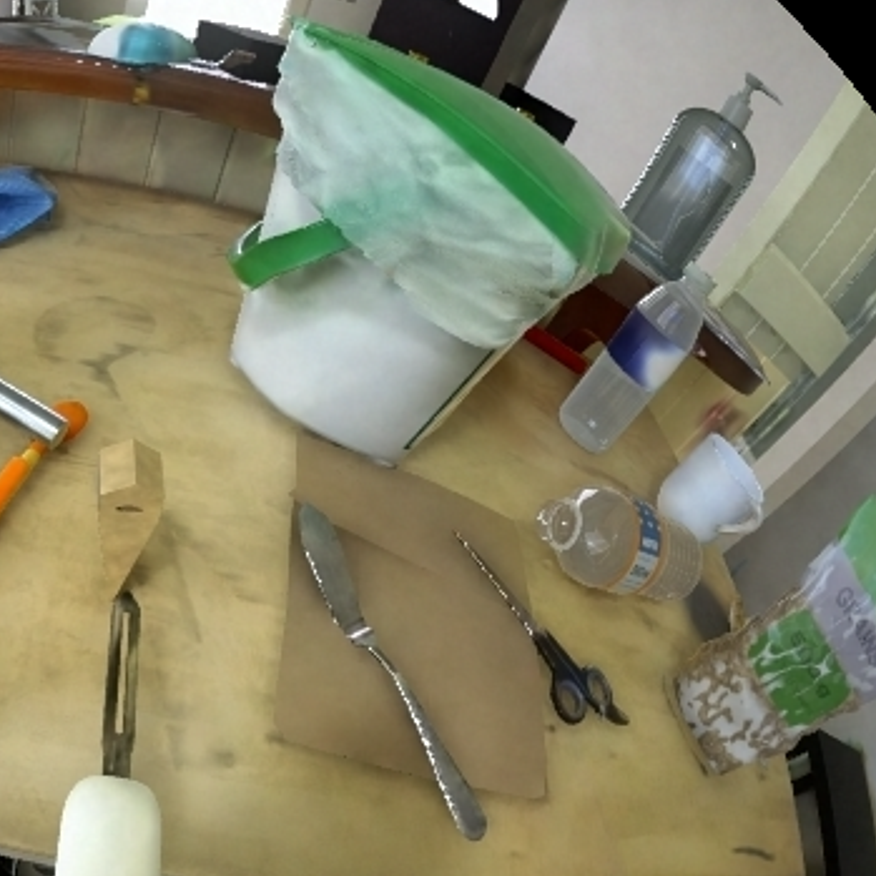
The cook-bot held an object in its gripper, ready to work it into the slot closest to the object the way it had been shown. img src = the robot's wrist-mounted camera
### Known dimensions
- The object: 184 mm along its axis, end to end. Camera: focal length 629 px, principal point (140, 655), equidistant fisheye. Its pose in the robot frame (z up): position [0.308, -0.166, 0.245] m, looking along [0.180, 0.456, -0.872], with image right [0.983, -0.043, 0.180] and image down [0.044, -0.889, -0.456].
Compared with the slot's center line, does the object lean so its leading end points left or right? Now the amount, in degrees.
Right, 6 degrees
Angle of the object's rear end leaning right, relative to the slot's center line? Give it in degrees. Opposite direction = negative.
-6
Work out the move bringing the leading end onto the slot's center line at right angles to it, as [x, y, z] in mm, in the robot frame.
[1.2, 0.0, 4.9]
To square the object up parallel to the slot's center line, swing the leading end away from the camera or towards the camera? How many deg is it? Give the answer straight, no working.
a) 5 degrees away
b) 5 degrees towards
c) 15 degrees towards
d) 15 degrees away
b
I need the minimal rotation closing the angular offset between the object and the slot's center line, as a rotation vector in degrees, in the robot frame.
[3, 0, 7]
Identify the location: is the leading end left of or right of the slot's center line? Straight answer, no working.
Left
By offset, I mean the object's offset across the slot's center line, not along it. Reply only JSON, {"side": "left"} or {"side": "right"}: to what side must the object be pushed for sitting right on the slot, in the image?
{"side": "right"}
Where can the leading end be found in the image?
(128, 590)
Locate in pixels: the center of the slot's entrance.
(130, 508)
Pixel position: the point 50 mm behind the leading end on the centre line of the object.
(116, 721)
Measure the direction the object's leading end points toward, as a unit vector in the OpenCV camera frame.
[0.06, -0.85, 0.52]
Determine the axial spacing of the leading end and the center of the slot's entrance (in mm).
33.4 mm
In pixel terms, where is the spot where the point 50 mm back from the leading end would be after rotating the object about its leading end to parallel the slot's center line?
(133, 726)
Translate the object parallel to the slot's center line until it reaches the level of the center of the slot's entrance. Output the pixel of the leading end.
(125, 516)
